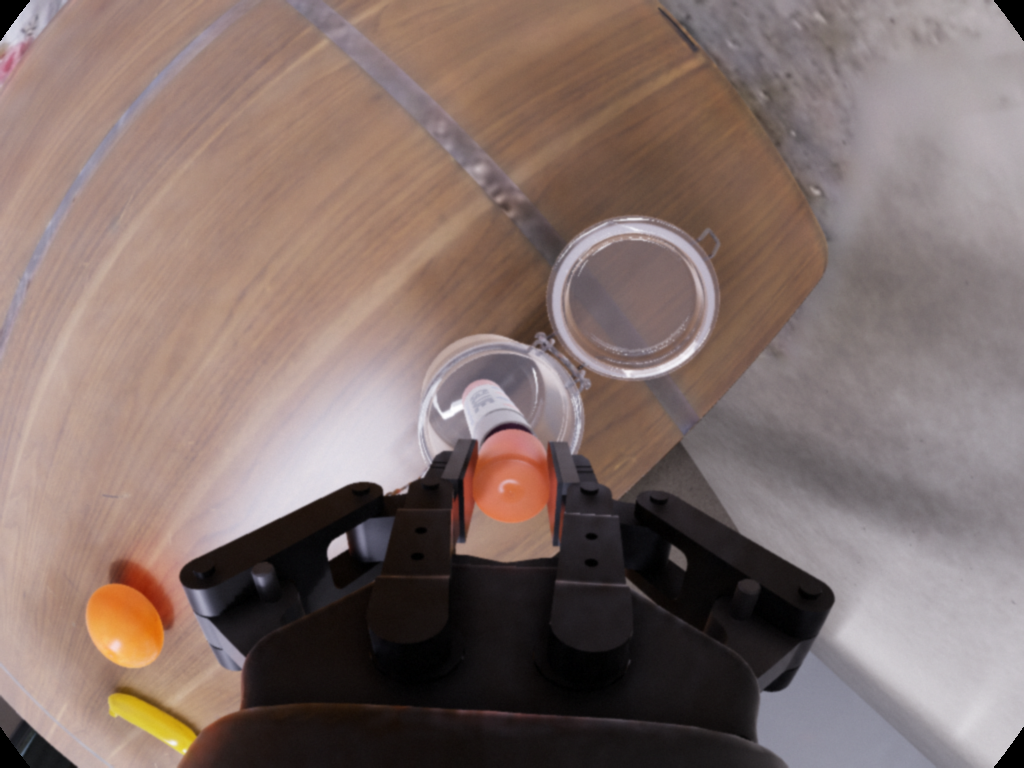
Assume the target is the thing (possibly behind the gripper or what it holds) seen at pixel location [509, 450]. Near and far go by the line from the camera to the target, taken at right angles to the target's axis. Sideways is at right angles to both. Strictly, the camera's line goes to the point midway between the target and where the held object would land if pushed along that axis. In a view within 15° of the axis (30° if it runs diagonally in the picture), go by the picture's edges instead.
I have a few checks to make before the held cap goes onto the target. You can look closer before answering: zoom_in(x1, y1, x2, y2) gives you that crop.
zoom_in(440, 400, 560, 520)
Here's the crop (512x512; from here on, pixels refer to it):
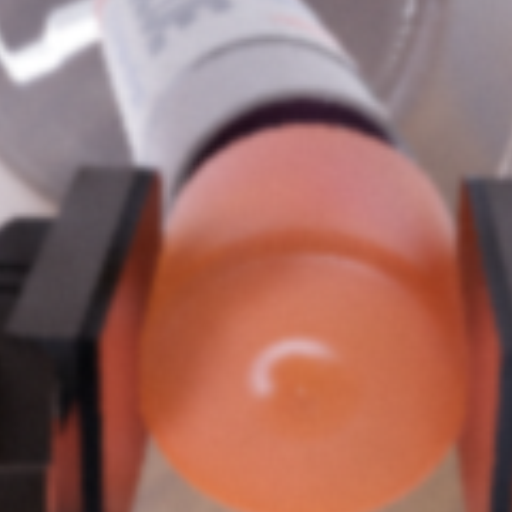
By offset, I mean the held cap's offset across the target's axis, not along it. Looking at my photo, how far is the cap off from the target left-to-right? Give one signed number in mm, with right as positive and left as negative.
-1 mm
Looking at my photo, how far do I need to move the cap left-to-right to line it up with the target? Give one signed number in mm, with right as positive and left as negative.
+1 mm
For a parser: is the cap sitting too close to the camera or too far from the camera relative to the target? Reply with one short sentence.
It is too far from the camera.
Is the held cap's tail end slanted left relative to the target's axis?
yes
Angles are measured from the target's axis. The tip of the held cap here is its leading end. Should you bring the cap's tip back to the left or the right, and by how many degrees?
The left, 12°
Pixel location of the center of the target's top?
(298, 215)
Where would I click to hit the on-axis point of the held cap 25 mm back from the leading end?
(302, 391)
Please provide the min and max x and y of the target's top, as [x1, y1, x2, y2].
[167, 89, 426, 335]
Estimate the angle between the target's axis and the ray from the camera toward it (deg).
21°
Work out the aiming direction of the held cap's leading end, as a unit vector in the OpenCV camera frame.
[0.02, -0.23, 0.97]
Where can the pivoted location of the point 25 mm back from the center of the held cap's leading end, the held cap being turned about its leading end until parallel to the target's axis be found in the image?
(367, 372)
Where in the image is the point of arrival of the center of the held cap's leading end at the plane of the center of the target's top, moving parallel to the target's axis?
(296, 236)
